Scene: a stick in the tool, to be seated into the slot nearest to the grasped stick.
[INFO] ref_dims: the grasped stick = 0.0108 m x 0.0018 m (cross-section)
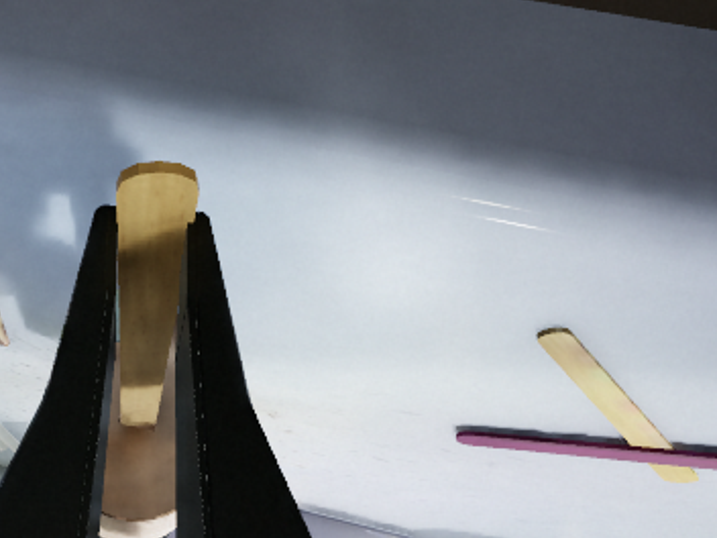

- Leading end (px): [138, 422]
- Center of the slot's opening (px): [137, 422]
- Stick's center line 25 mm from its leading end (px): [140, 402]
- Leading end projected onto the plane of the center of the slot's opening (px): [138, 423]
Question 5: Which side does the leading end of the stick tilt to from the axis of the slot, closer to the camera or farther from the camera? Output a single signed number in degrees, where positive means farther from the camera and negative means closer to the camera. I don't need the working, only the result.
3
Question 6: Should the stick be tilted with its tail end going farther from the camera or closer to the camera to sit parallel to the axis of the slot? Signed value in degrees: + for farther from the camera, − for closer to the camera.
3
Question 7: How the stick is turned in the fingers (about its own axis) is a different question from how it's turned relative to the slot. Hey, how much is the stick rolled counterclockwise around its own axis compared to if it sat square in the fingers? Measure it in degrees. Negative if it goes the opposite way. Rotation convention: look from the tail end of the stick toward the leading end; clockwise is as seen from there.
2
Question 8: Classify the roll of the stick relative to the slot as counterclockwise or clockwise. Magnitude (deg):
15° counterclockwise
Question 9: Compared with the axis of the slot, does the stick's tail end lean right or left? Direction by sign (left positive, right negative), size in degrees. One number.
0
